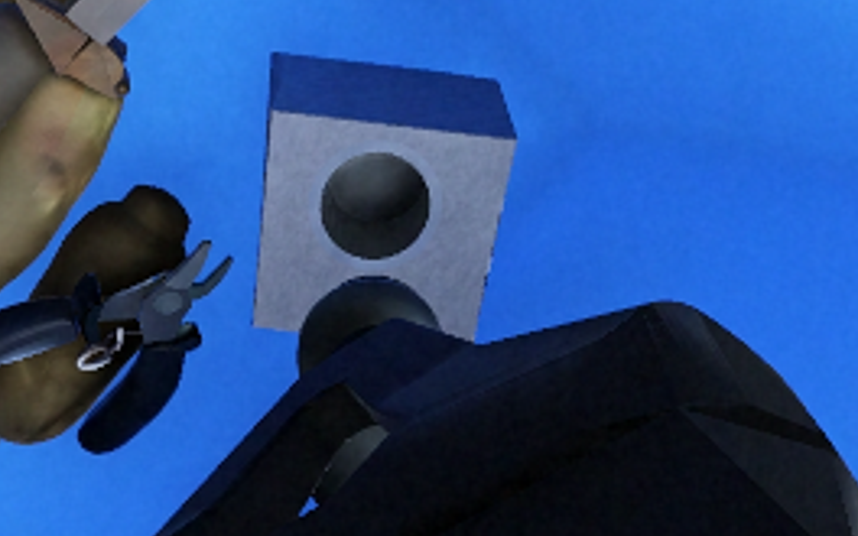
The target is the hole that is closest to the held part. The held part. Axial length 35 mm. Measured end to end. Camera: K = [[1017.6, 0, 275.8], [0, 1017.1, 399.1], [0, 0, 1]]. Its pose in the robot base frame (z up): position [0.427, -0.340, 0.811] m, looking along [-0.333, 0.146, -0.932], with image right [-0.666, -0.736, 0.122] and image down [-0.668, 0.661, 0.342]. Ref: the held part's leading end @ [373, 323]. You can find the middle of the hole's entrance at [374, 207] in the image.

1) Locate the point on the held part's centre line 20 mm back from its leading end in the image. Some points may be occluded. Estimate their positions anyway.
[367, 397]
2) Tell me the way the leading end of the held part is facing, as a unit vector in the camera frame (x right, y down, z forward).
[0.12, -0.50, 0.86]
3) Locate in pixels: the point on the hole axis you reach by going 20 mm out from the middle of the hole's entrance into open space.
[371, 246]
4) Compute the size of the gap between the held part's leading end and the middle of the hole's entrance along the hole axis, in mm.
64.3 mm
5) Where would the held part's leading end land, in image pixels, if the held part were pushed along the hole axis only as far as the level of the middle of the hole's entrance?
[382, 171]
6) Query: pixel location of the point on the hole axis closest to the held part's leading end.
[363, 368]
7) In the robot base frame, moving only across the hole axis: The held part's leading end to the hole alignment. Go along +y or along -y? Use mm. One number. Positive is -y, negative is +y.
-5.3
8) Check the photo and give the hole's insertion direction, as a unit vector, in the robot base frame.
[-0.02, -0.29, -0.96]
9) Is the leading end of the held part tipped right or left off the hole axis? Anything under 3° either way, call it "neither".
neither
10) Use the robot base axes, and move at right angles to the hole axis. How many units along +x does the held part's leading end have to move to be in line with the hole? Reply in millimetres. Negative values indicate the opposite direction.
-4.4
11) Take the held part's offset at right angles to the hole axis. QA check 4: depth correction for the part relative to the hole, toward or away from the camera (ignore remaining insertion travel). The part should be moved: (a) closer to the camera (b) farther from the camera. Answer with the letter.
b
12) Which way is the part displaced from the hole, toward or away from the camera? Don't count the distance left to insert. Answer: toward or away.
toward
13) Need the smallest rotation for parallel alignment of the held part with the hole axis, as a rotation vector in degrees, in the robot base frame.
[0, -1, 0]
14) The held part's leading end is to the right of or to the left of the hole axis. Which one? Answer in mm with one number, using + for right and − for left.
1.1
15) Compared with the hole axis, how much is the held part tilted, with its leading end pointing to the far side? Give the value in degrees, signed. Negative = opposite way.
1
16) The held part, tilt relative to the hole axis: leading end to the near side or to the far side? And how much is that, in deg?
Far side, 1°
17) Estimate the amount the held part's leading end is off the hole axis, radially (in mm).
7.1 mm
